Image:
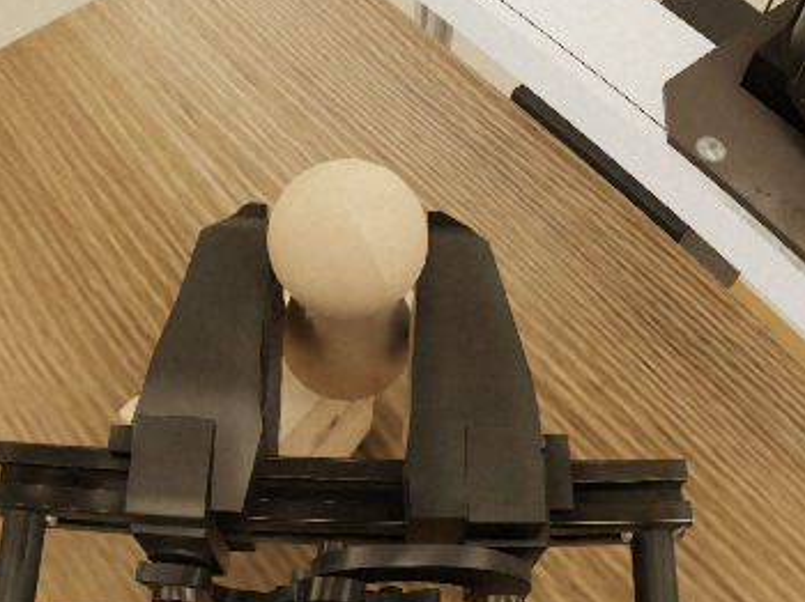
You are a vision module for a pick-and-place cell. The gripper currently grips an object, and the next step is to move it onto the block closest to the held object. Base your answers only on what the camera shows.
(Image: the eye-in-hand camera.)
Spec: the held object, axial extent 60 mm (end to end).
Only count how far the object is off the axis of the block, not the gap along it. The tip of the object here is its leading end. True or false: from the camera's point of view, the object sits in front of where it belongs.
True
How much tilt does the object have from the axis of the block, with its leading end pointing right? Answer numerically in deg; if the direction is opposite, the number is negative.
1
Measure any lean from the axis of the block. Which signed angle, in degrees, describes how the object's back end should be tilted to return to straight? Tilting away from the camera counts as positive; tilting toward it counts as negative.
+15°
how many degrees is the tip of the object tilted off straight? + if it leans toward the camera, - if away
-15°
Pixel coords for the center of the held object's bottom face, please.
[347, 335]
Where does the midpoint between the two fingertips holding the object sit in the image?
[348, 250]
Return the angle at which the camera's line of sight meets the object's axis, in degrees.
14 degrees
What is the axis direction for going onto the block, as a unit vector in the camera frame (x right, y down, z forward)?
[-0.02, 0.54, 0.84]
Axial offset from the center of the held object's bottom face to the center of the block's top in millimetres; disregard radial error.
15.2 mm
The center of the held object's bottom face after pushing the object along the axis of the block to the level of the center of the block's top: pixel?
[346, 373]
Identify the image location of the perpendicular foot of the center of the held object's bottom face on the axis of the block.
[269, 312]
